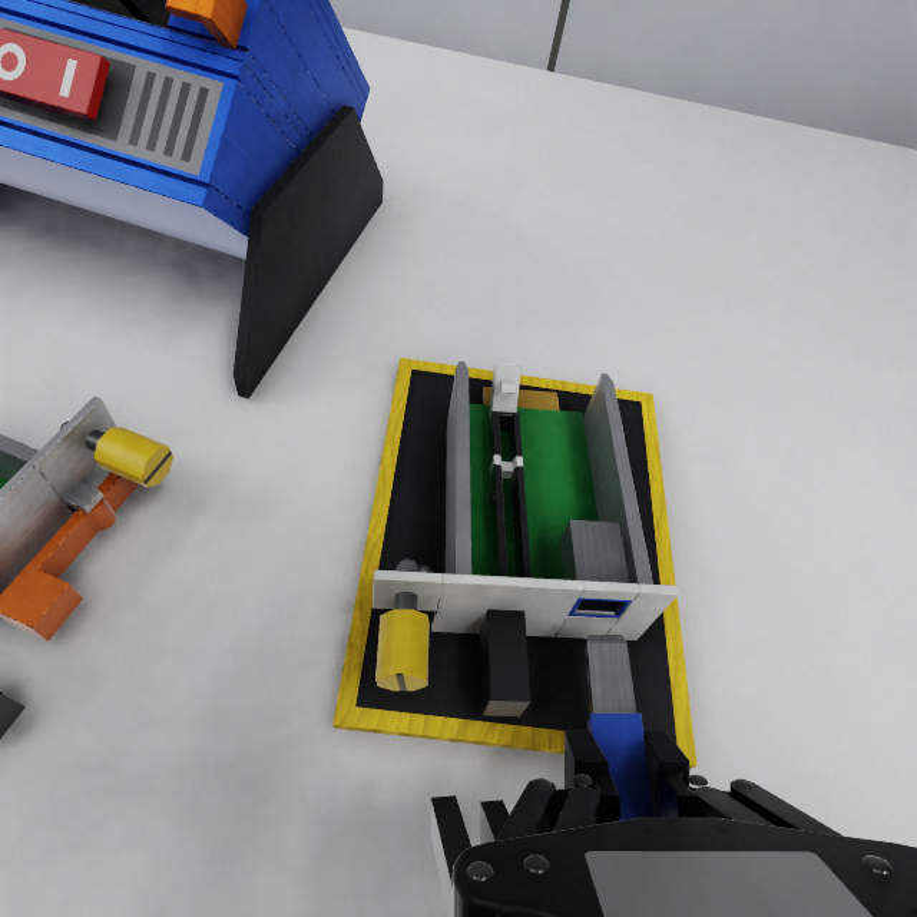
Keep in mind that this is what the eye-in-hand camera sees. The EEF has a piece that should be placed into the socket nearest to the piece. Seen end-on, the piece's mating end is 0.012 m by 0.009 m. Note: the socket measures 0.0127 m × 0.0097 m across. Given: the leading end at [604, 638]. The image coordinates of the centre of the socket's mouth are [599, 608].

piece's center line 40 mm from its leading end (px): [621, 783]
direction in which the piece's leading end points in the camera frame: [0.01, -0.83, 0.55]
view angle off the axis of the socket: 67.0 degrees
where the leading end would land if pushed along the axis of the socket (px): [600, 609]
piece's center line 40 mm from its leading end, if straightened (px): [624, 782]
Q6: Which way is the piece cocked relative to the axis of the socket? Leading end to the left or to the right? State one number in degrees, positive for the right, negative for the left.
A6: 1.4
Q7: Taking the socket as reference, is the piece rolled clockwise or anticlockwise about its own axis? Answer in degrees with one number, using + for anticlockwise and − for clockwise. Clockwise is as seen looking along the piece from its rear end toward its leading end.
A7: 12.9
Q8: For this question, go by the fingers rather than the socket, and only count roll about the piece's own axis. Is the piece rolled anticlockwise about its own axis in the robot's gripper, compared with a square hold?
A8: yes
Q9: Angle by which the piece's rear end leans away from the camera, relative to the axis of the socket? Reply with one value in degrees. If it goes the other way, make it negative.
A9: 2.9
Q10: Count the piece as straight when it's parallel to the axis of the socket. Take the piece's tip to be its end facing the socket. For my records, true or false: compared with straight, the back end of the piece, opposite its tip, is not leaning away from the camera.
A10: False
